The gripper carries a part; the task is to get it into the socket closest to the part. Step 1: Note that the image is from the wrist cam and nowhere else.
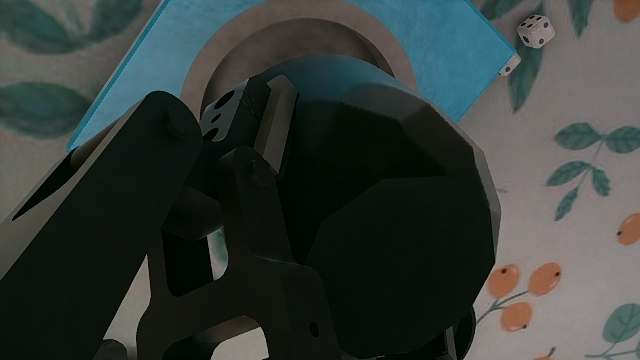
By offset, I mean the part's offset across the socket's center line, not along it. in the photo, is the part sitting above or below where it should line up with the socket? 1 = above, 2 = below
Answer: 2

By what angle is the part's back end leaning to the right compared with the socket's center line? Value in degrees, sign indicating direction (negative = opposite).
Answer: 1

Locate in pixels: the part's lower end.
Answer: [320, 166]

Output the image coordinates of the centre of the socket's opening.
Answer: [304, 125]

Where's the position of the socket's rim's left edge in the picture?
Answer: [199, 133]

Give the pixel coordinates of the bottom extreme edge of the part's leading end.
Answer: [320, 260]

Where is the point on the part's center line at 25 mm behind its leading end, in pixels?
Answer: [343, 196]

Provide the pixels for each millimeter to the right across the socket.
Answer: 2.6

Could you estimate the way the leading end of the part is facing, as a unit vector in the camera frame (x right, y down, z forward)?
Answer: [-0.28, -0.39, 0.88]

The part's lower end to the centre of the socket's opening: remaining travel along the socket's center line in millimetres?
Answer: 22 mm

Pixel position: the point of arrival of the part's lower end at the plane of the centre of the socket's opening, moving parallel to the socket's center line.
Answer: [305, 144]

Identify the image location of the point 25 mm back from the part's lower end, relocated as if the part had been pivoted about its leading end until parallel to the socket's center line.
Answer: [340, 197]
